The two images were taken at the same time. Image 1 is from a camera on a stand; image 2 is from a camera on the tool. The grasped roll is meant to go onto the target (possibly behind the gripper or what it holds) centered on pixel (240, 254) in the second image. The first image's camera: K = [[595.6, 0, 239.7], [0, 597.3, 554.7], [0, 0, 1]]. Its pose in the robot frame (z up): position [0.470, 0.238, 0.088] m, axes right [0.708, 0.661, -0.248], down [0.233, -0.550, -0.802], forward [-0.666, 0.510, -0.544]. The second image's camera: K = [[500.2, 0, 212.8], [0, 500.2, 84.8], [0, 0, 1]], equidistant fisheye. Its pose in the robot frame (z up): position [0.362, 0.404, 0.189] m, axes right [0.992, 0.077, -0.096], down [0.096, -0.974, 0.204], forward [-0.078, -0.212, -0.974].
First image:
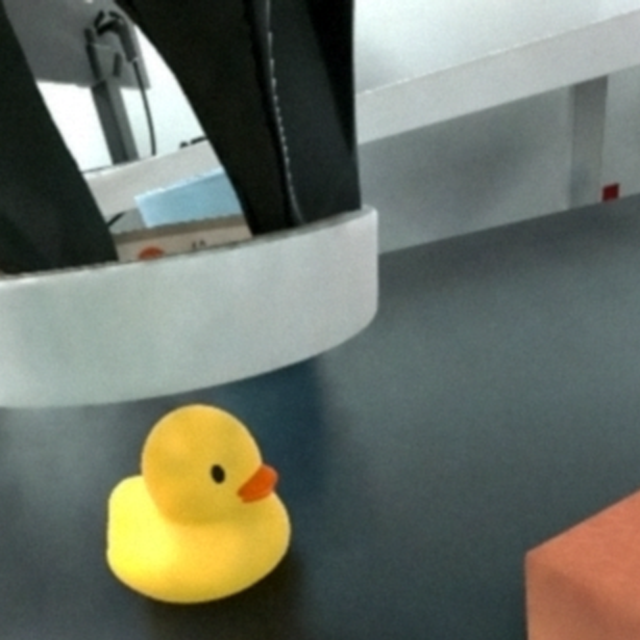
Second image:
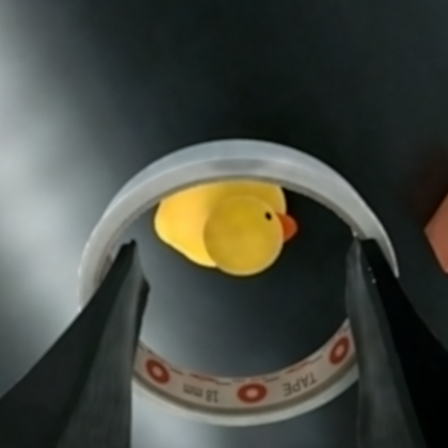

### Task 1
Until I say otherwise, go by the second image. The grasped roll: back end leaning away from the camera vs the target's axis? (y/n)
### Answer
No
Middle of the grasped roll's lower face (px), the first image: [162, 335]
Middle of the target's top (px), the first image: [185, 414]
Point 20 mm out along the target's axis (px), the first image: [156, 324]
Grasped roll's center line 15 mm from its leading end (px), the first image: [146, 257]
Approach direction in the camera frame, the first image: [0.25, 0.80, 0.54]
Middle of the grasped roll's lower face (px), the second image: [237, 282]
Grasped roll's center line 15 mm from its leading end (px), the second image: [238, 308]
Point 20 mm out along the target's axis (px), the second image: [237, 288]
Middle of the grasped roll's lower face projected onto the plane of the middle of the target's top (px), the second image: [240, 253]
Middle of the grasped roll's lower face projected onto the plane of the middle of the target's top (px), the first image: [186, 412]
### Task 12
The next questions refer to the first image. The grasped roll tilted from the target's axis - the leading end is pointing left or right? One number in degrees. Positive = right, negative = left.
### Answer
-7
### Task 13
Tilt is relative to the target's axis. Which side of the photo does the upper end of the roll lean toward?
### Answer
The right.
